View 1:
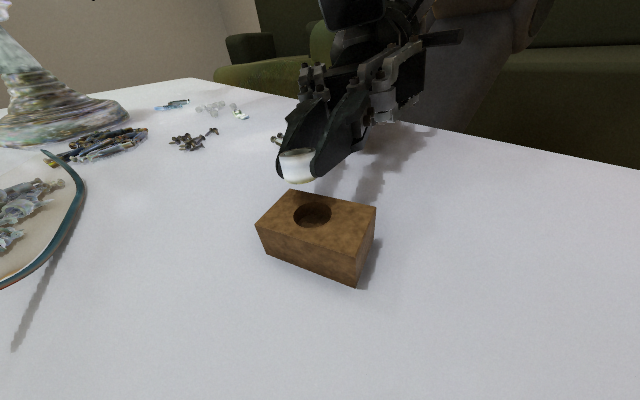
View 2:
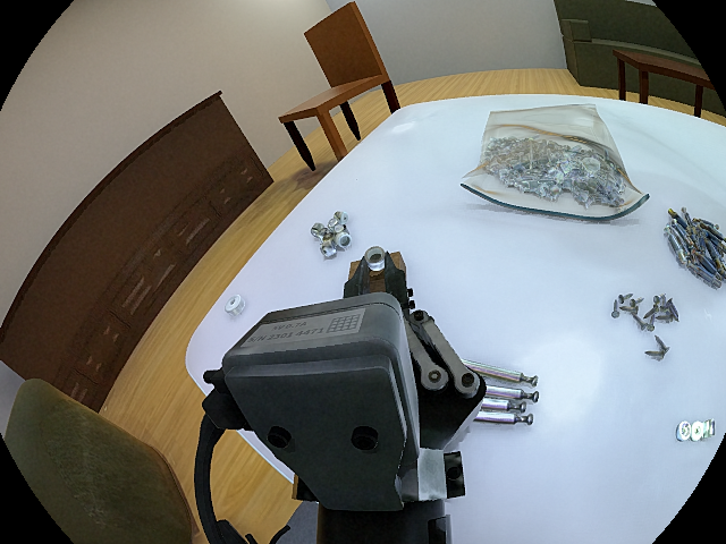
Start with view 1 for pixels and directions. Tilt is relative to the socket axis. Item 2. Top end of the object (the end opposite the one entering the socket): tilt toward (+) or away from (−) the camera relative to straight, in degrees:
-13°

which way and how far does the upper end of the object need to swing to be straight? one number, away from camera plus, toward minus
-13°

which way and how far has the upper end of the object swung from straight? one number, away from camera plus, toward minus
+13°

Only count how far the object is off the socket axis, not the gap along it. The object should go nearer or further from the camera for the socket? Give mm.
Nearer, 10 mm.

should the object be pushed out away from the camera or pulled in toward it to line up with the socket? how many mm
pulled in toward the camera, 10 mm

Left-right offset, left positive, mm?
2 mm

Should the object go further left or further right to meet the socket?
right

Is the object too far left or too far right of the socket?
left
